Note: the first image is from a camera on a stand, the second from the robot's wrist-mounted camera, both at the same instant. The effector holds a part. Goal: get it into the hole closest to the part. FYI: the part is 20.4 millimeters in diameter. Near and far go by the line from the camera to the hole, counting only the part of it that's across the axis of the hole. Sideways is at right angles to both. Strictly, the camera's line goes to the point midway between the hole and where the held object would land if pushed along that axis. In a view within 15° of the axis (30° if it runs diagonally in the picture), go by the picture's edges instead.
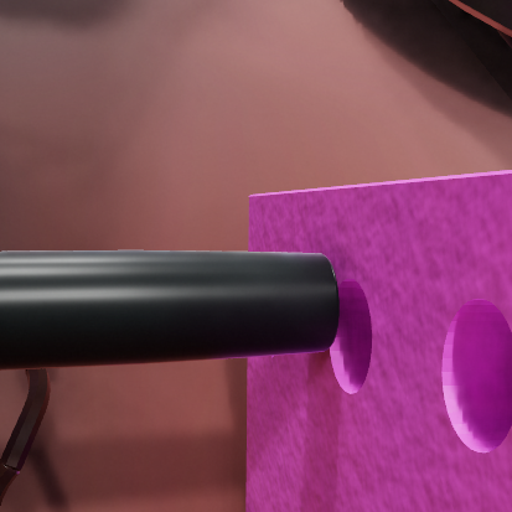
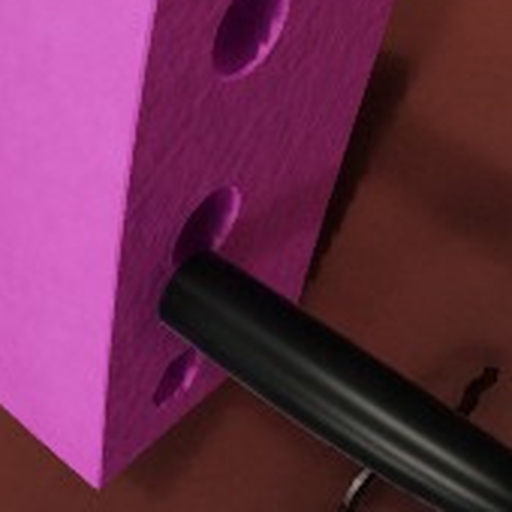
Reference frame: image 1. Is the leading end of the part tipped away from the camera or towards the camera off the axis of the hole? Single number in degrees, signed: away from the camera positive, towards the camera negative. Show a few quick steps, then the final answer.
If it were straight, the part would be seen about 70° from end-on
It's seen about 72° from end-on
Its back end leans 72 - 70 = 2° away from the camera, so its leading end points towards the camera
So: -2
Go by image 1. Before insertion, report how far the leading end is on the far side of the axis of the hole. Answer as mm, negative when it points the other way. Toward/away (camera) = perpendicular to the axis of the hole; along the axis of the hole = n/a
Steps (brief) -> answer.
Image 1: leading end at [324, 302], hole at [349, 336]
Image 2: leading end at [185, 284], hole at [206, 230]
Let g be the gap along the axis, d the offset away from image 1's camera, and s the offset downward in image 1
s ≈ -6.5 mm
In image 1 it looks 4.7 mm out along the axis: 0.93 g + 0.37 d + 0.01 s = 4.7
In image 2 it looks 12.1 mm across the axis (down is positive): 0.63 d - 0.78 s = 12.1
Solving: g = 0.7 mm, d = 11.2 mm
So: 11.2
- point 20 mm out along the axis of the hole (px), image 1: [243, 337]
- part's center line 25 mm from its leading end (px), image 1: [194, 305]
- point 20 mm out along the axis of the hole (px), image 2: [281, 282]
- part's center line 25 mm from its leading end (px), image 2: [278, 350]
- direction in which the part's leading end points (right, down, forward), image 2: [-0.84, -0.50, 0.20]
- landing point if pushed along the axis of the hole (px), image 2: [182, 282]
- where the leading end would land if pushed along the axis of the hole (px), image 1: [328, 302]
